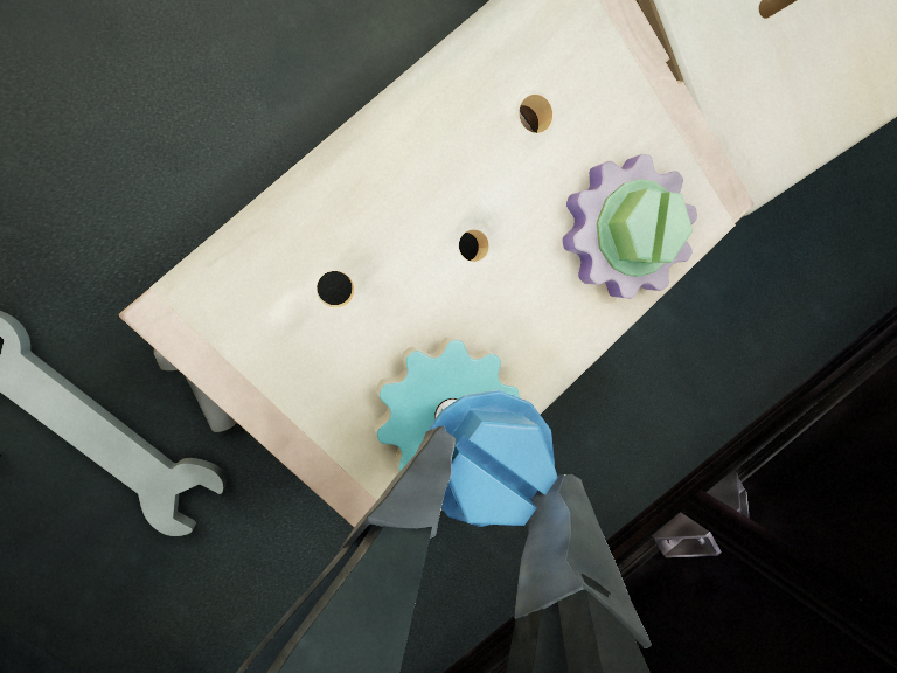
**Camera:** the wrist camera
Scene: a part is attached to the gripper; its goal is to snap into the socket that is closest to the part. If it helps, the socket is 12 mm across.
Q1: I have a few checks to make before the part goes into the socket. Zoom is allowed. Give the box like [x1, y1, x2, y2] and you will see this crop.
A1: [400, 360, 520, 480]
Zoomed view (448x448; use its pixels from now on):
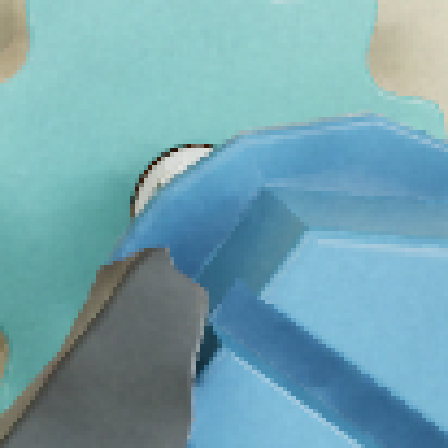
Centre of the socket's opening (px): (193, 204)
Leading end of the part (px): (192, 200)
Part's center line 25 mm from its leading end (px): (257, 272)
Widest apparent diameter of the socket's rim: 126 px
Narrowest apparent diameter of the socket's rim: 116 px
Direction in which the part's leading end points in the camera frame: [-0.20, -0.07, 0.98]
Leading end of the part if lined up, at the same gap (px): (201, 215)
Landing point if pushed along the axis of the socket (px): (183, 190)
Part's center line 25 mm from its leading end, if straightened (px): (270, 290)
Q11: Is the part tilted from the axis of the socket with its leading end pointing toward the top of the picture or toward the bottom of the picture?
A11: Down
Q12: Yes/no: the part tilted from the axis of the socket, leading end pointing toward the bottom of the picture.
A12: Yes
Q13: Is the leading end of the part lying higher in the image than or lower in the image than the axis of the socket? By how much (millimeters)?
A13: 1 mm higher
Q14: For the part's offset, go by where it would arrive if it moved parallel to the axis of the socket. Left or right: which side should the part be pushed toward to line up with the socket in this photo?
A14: right
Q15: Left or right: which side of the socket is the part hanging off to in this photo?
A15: left
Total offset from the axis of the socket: 2 mm
